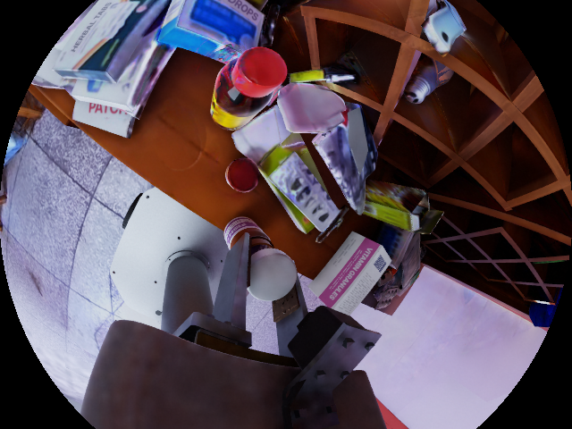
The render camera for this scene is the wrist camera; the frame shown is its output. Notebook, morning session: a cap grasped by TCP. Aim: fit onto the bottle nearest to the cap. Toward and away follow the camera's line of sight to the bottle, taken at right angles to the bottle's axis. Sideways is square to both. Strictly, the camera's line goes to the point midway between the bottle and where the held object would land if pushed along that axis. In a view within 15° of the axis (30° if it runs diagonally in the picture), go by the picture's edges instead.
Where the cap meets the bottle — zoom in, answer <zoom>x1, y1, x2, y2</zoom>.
<zoom>220, 200, 320, 300</zoom>
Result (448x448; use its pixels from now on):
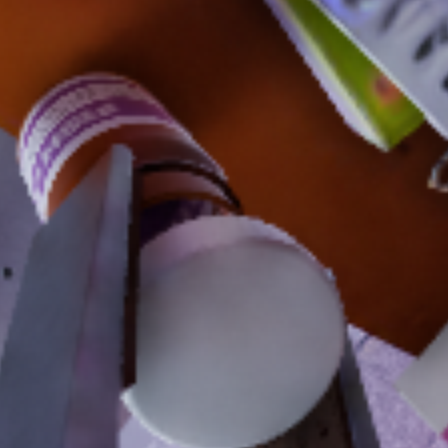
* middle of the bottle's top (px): [176, 270]
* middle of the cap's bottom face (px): [215, 323]
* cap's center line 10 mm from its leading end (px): [235, 350]
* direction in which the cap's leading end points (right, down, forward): [-0.38, -0.15, 0.91]
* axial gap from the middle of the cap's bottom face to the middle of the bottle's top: 1.87 cm
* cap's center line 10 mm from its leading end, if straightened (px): [239, 356]
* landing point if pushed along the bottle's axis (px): [178, 269]

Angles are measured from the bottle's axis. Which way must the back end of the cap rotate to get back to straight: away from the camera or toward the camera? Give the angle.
Away from the camera, 7°

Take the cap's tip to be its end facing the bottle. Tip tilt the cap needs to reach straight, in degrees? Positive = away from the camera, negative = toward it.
-7°
